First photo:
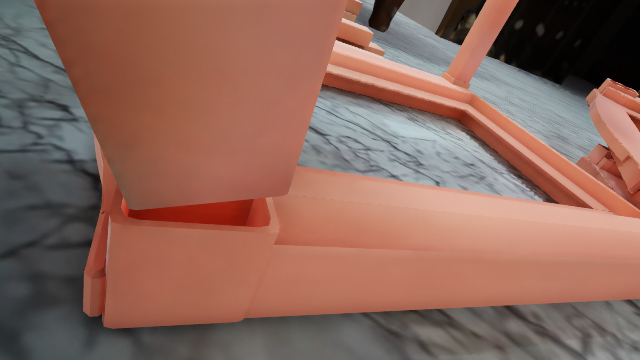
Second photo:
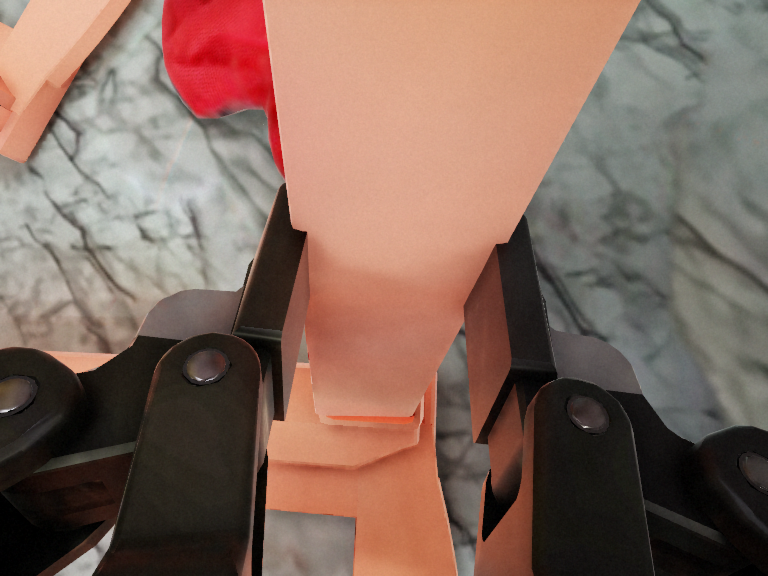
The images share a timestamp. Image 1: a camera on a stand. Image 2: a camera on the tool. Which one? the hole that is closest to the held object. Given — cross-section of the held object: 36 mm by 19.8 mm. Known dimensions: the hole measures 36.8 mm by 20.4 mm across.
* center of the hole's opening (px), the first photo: (201, 197)
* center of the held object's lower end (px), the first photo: (210, 166)
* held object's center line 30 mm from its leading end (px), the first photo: (206, 70)
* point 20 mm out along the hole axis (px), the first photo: (216, 133)
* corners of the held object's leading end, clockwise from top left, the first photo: (128, 137), (276, 132), (290, 195), (126, 211)
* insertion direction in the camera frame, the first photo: [-0.35, 0.79, 0.51]
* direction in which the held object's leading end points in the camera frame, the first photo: [-0.23, 0.53, 0.82]
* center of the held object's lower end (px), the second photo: (364, 389)
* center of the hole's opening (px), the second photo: (369, 396)
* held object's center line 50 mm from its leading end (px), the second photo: (374, 337)
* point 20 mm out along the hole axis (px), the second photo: (359, 400)
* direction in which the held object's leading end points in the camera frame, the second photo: [-0.09, 0.47, 0.88]
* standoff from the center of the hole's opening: 12.6 mm
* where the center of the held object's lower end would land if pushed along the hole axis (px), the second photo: (370, 387)
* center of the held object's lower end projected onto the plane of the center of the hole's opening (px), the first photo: (200, 206)
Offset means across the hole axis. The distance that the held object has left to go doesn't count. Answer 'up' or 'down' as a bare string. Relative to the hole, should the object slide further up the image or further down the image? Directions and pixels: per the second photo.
down
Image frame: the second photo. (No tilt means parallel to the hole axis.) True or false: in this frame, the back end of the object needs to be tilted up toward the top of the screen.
False
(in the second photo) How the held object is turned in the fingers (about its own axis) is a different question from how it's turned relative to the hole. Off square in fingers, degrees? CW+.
-6°
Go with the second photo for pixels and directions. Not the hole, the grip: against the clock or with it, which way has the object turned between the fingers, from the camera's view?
against
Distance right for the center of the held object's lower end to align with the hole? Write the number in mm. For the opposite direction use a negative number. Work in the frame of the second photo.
-0.4
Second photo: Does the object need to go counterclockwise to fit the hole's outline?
No
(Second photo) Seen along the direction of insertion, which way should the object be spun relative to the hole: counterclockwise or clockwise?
It should be spun clockwise.
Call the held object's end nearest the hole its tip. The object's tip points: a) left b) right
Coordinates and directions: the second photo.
a
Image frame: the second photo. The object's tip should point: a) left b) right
b
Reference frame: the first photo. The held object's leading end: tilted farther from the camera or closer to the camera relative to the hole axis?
farther
